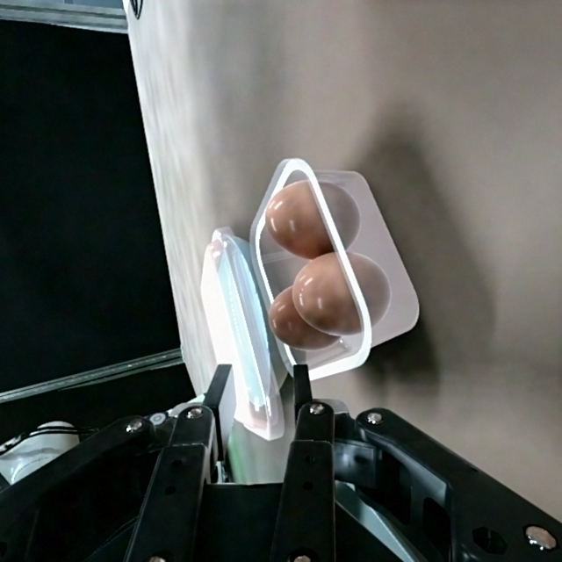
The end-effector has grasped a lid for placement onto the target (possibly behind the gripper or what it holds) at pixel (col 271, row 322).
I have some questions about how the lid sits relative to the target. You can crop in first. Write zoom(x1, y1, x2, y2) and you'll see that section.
zoom(120, 150, 430, 460)
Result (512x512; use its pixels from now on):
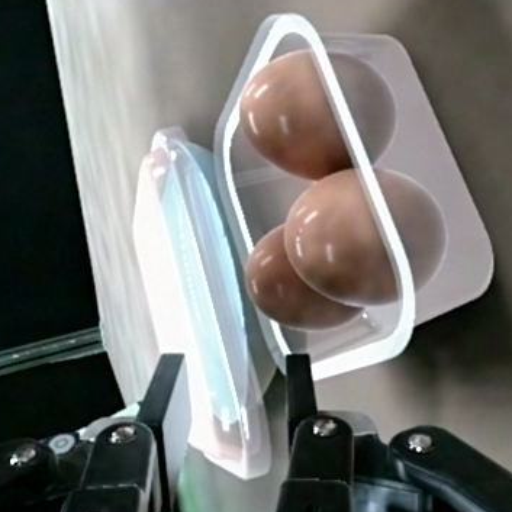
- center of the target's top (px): (249, 285)
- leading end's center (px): (200, 306)
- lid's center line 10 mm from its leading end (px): (171, 313)
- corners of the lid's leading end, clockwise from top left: (179, 97), (286, 484), (214, 452), (153, 210)
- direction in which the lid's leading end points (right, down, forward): [0.93, -0.20, 0.32]
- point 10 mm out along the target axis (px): (221, 292)
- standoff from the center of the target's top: 16 mm
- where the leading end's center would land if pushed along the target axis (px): (243, 295)
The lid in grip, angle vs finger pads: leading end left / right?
right
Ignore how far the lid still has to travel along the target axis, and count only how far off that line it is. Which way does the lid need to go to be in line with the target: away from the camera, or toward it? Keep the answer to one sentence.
It needs to go toward the camera.
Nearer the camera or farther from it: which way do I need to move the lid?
Nearer the camera.
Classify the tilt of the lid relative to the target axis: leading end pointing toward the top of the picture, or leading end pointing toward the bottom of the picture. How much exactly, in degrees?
0°
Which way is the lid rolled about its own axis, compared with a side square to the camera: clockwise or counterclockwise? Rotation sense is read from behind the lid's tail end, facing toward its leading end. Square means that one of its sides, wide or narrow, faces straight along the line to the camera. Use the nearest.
counterclockwise
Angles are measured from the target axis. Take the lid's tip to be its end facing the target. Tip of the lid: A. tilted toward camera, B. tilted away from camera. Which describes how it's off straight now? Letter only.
A
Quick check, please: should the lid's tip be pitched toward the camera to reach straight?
No
